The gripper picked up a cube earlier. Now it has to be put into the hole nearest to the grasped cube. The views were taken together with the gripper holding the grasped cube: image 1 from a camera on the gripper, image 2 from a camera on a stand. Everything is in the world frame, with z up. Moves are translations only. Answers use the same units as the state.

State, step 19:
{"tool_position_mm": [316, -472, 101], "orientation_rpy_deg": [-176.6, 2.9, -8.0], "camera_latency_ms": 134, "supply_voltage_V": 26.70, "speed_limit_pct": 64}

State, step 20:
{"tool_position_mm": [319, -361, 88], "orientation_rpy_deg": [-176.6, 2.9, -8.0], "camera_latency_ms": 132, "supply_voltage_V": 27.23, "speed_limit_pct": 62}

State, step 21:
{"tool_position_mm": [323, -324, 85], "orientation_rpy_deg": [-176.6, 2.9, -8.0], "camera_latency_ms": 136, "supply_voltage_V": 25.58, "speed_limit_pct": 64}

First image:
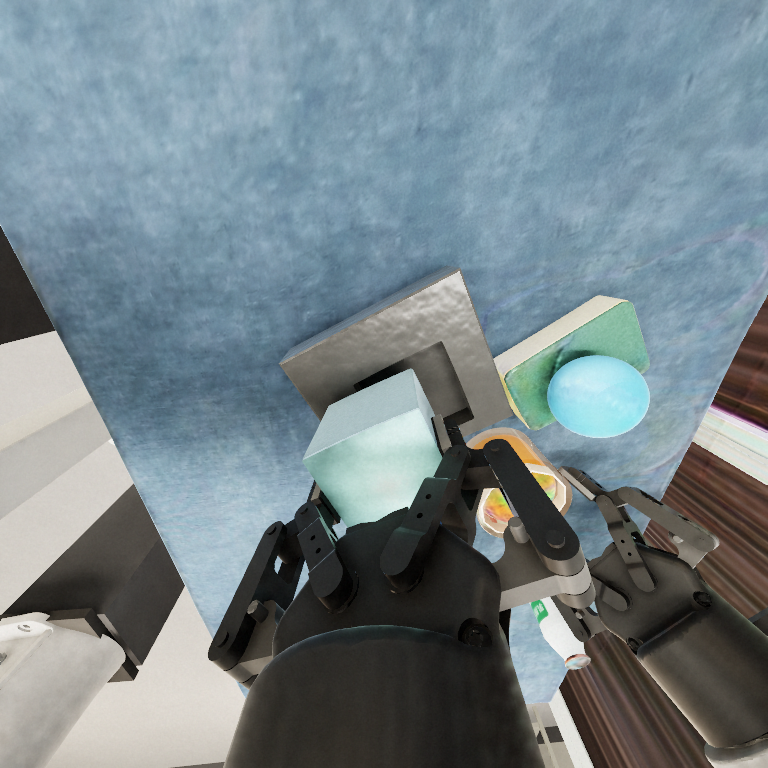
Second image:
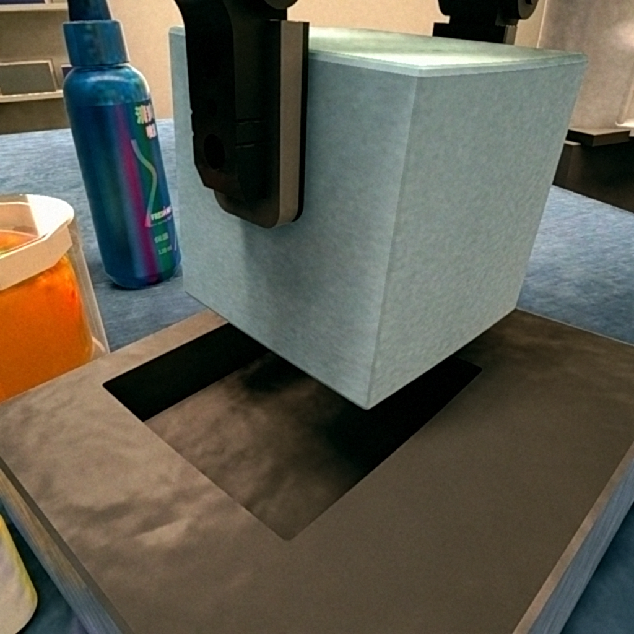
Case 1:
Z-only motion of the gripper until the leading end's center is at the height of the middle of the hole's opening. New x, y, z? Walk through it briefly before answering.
Now at [323, -324, 85]
Move by [0, 0, -13]
x: 323 + 0 = 323
y: -324 + 0 = -324
z: 85 - 13 = 72
So: [323, -324, 72]
